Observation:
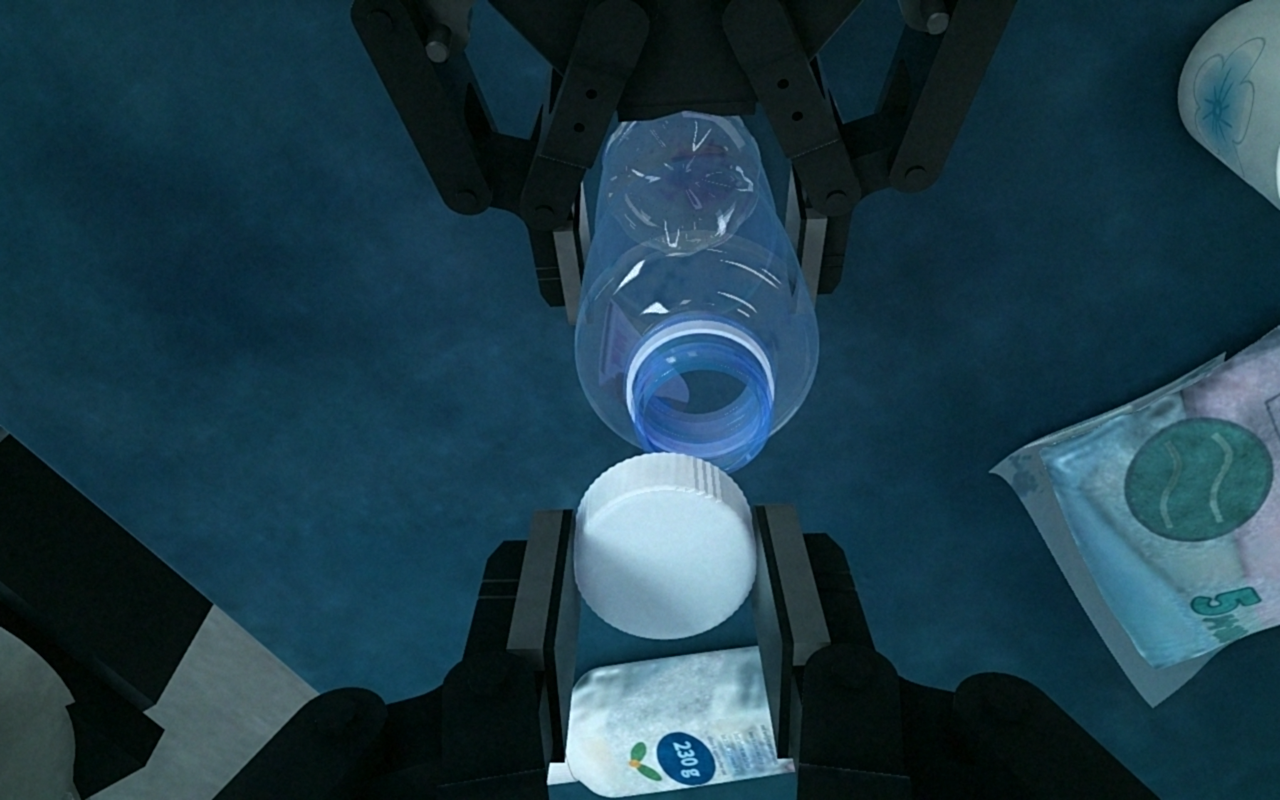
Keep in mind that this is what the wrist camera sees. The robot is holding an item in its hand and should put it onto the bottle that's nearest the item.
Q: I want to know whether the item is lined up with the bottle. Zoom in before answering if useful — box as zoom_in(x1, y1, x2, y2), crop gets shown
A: zoom_in(540, 290, 900, 650)
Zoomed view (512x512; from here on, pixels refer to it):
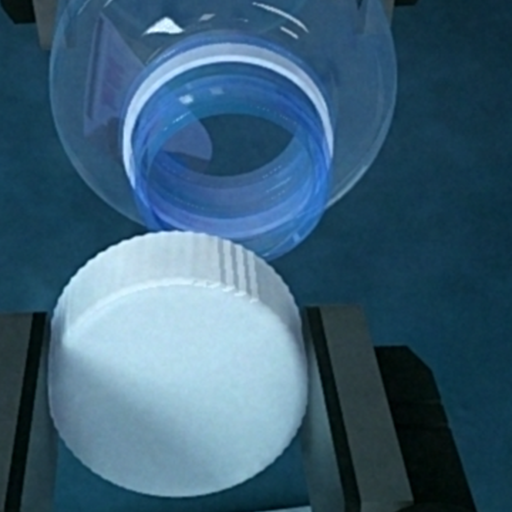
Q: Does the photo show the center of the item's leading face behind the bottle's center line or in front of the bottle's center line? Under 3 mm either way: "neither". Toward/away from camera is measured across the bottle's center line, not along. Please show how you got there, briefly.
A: Leading end at (175, 340), bottle at (231, 188)
Gap along the axis ≈ 29.8 mm
Pushed straight on, it lands at (173, 215)
Its miss has a component of 23.3 px away from the viewer
Scale that way ≈ 5.98 px/mm
Offset = 23.3 / 5.98 = 3.9 mm
Final answer: behind
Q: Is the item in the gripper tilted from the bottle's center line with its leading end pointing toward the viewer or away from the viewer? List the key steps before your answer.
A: Leading end at (175, 340)
10 mm back along its center line: (177, 387)
If it were straight, that would be at (176, 391)
The difference has a component of 4.4 px toward the viewer
At about 6.65 px/mm, that's 4.4 / 6.65 = 0.7 mm
Its tail end leans asin(0.7 / 10) = 4° that way, so its leading end points away from the viewer
Final answer: away
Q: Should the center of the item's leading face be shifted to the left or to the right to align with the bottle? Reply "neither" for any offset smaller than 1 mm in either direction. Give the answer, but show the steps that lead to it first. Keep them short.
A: Leading end at (175, 340), bottle at (231, 188)
Gap along the axis ≈ 29.8 mm
Pushed straight on, it lands at (173, 215)
Its miss has a component of 59.3 px to the left
Scale that way ≈ 7.0 px/mm
Offset = 59.3 / 7.0 = 8.5 mm
Final answer: right
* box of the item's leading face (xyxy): [49, 229, 302, 443]
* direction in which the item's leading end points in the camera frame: [0.00, -0.43, 0.90]
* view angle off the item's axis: 33°
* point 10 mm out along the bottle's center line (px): (234, 226)
